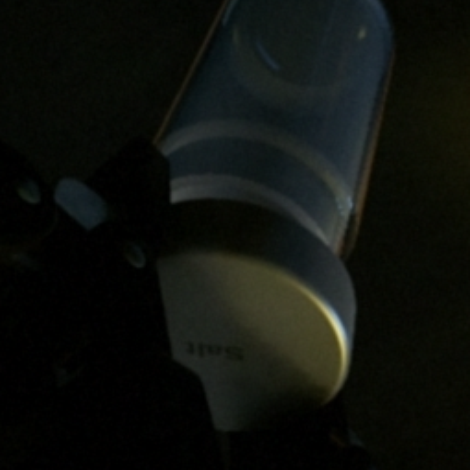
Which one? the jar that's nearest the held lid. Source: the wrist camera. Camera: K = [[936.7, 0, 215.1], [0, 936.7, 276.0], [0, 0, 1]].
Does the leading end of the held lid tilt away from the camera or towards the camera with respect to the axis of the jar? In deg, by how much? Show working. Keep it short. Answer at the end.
If it were straight, the held lid would be seen about 46° from end-on
It's seen about 45° from end-on
Its tail end leans 46 - 45 = 1° towards the camera, so its leading end points away from the camera
Answer: away, 1°

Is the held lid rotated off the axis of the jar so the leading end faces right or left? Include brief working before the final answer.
Leading end at [228, 296]
10 mm back along its center line: [218, 337]
If it were straight, that would be at [215, 336]
The difference has a component of 3.3 px right
At about 5.93 px/mm, that's 3.3 / 5.93 = 0.6 mm
Its tail end leans asin(0.6 / 10) = 3° that way, so its leading end points left
Answer: left

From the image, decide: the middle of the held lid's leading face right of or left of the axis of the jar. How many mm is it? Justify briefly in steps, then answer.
Leading end at [228, 296], jar at [241, 222]
Gap along the axis ≈ 19.7 mm
Pushed straight on, it lands at [252, 225]
Its miss has a component of 11.2 px right
Scale that way ≈ 5.23 px/mm
Offset = 11.2 / 5.23 = 2.1 mm
Answer: right, 2.1 mm
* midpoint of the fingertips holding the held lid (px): [205, 253]
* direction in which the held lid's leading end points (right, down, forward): [0.18, -0.67, 0.72]
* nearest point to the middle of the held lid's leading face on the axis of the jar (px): [217, 292]
